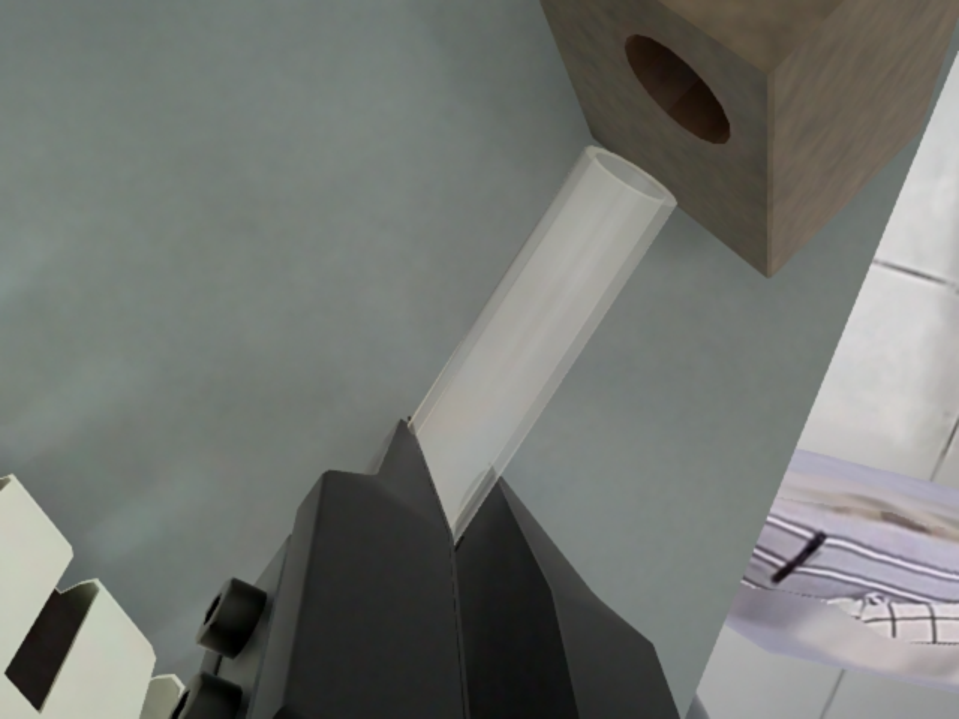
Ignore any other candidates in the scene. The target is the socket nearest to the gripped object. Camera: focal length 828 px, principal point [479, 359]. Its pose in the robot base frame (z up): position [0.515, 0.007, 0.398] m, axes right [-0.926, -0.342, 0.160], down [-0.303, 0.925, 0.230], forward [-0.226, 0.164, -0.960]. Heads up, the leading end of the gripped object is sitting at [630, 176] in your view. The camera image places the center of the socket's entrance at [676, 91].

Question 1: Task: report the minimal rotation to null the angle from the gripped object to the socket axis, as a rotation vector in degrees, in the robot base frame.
[-2, 1, -12]

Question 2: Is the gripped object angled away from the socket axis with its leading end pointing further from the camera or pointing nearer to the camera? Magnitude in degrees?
Nearer, 1°

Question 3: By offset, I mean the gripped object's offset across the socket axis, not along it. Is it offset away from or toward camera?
Away

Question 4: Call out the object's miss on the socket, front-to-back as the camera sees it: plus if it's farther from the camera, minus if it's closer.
+9.1 mm

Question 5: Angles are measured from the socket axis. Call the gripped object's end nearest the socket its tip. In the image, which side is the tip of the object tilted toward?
Left

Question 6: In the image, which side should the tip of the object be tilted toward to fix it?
Right

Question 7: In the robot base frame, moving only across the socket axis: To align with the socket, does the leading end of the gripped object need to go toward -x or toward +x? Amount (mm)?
+x, 4.7 mm

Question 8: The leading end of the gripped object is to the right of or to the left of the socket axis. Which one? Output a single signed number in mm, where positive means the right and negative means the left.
+3.2

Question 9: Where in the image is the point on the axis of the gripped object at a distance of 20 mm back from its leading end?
[539, 317]

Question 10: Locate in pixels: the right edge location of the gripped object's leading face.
[675, 206]

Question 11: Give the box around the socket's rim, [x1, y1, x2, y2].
[624, 34, 730, 143]

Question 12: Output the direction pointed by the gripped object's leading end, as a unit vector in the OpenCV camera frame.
[0.54, -0.84, -0.07]

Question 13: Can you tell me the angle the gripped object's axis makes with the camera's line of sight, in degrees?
78°

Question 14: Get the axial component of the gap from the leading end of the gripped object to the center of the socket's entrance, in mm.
7.8 mm

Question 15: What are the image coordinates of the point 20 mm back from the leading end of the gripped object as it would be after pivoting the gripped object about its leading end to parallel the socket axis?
[512, 295]

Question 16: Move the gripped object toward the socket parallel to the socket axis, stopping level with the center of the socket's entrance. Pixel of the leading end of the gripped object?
[677, 129]
